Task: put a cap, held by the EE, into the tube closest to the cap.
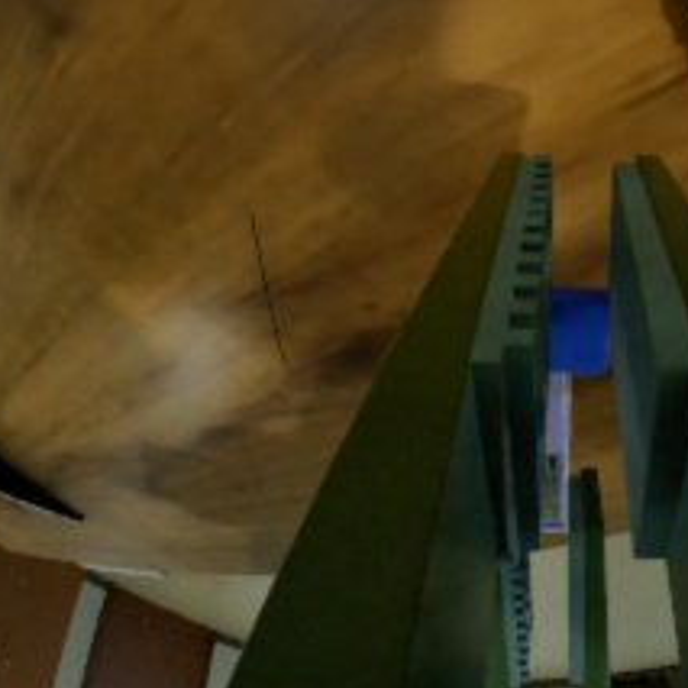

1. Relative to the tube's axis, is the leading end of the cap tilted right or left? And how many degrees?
1 degree left
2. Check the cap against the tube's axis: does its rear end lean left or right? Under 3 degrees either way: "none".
none
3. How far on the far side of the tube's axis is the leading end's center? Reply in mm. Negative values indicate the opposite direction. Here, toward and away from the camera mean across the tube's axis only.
-4
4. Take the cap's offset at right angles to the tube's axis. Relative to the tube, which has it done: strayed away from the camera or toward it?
toward
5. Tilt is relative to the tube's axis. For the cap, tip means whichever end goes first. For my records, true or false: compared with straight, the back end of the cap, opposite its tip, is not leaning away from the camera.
False
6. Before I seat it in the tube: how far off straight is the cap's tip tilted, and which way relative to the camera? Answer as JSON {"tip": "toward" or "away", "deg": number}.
{"tip": "toward", "deg": 17}
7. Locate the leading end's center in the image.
(576, 366)
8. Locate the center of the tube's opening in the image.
(538, 382)
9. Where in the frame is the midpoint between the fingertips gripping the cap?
(577, 236)
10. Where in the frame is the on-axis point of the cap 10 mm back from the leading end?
(577, 311)
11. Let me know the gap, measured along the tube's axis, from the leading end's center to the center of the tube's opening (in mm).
10
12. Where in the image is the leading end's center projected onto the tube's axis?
(536, 345)
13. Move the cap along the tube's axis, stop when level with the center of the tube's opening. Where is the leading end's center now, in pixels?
(575, 403)
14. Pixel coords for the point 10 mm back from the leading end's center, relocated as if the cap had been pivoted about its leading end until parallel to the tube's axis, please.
(577, 324)
